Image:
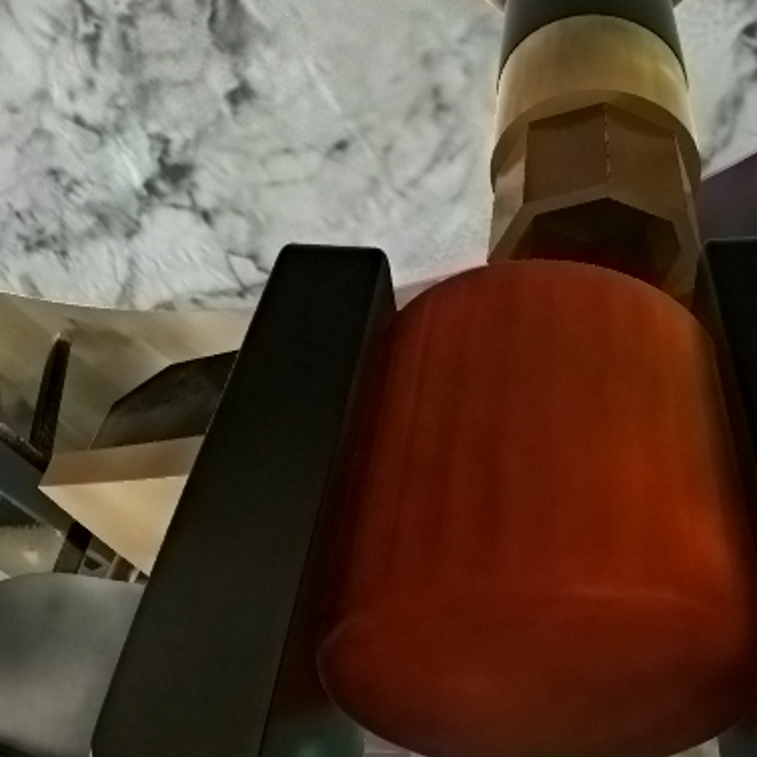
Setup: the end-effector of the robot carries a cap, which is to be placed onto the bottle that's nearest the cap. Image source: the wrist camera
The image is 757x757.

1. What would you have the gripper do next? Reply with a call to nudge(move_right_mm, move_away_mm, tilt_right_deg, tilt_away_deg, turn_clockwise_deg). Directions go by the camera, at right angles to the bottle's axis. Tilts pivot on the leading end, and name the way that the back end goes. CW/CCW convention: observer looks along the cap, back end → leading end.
nudge(3.7, 6.2, -1, 10, 0)
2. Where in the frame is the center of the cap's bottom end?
[549, 401]
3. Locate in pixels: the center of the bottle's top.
[598, 268]
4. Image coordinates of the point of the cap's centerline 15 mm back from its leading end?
[544, 592]
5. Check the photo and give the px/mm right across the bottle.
11.6
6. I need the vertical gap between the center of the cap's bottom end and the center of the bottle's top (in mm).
18.6 mm
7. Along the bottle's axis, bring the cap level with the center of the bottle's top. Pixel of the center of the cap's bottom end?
[554, 214]
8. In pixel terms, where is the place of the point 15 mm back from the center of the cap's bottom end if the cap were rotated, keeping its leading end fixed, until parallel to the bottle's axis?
[542, 614]
